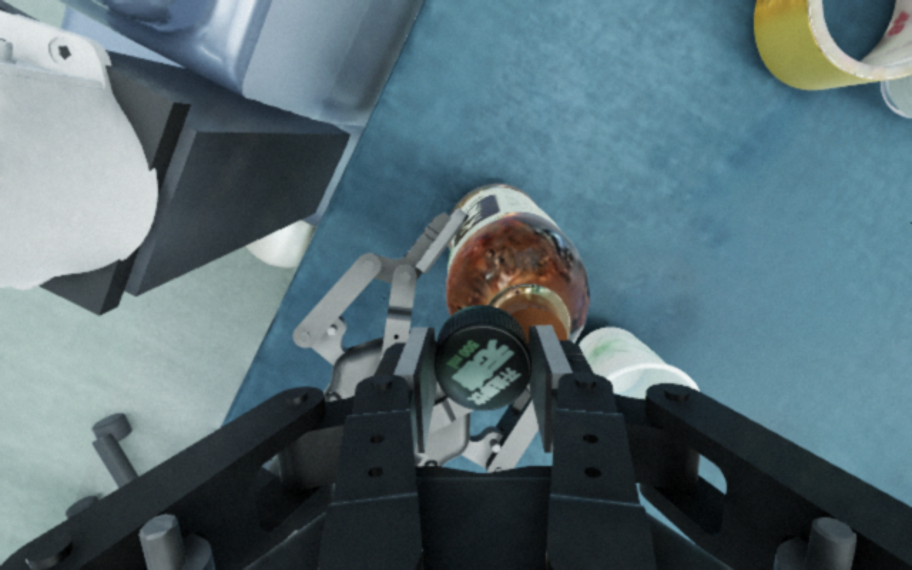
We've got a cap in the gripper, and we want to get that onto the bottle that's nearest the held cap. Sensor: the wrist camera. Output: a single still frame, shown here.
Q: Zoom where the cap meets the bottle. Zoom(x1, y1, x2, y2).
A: zoom(340, 220, 630, 510)
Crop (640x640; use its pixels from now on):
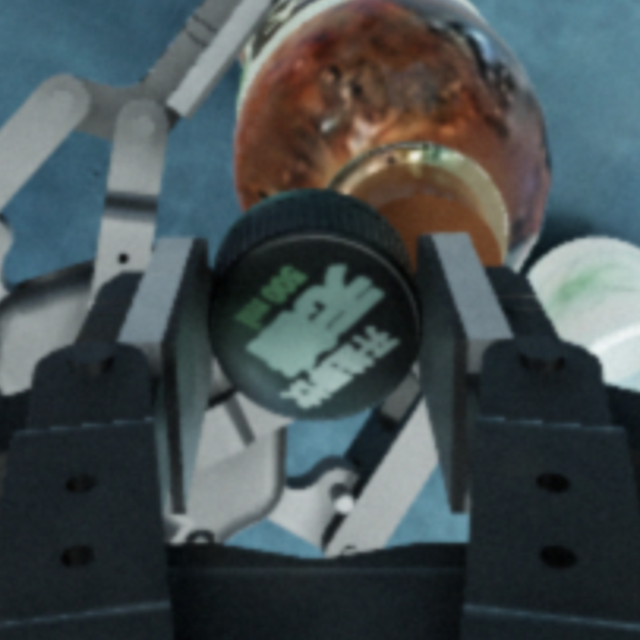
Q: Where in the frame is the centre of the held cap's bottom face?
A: (312, 282)
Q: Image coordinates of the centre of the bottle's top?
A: (421, 271)
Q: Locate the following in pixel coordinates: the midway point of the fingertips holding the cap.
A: (313, 316)
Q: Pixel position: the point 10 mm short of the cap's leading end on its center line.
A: (312, 310)
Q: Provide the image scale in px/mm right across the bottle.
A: 6.5
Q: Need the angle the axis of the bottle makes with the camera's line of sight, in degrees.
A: 24
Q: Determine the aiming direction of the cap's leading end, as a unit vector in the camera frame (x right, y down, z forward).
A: [0.05, -0.29, 0.96]
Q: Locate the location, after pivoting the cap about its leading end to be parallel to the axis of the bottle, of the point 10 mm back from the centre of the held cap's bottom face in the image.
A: (312, 310)
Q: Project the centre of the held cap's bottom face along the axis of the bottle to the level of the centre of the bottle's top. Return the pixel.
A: (312, 272)
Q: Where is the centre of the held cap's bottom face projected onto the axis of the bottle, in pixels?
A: (423, 280)
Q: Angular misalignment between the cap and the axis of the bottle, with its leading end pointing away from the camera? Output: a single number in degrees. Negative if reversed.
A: 0
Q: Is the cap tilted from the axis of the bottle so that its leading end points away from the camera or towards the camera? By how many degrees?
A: 0°
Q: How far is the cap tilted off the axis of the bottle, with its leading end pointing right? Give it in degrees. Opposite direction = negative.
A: 0
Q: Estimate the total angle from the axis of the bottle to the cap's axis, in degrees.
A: 0
